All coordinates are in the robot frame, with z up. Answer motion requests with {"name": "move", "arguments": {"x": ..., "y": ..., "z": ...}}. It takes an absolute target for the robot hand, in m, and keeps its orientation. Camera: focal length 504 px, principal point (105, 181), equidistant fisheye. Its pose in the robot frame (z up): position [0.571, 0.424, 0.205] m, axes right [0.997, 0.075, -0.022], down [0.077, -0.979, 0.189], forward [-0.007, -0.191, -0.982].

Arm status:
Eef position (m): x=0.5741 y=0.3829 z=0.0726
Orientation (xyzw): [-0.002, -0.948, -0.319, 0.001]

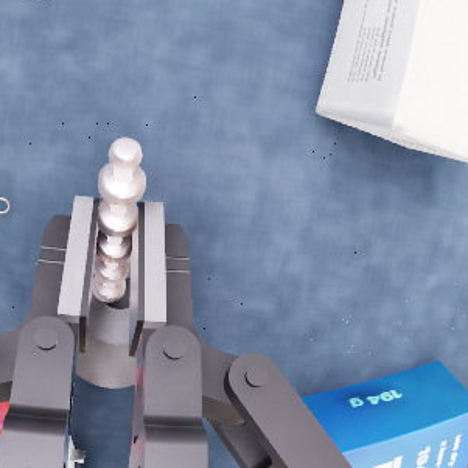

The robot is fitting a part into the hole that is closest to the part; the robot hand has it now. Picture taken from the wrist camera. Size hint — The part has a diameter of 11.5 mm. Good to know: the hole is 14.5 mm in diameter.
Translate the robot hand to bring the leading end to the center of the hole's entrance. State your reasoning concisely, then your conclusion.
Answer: Now at x=0.5741 y=0.3829 z=0.0726
Move by x=0.0043 y=-0.0028 z=-0.0035
x: 0.5741 + 0.0043 = 0.5784
y: 0.3829 - 0.0028 = 0.3801
z: 0.0726 - 0.0035 = 0.0691
Answer: {"name": "move", "arguments": {"x": 0.5784, "y": 0.3801, "z": 0.0691}}
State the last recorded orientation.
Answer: [-0.002, -0.948, -0.319, 0.001]
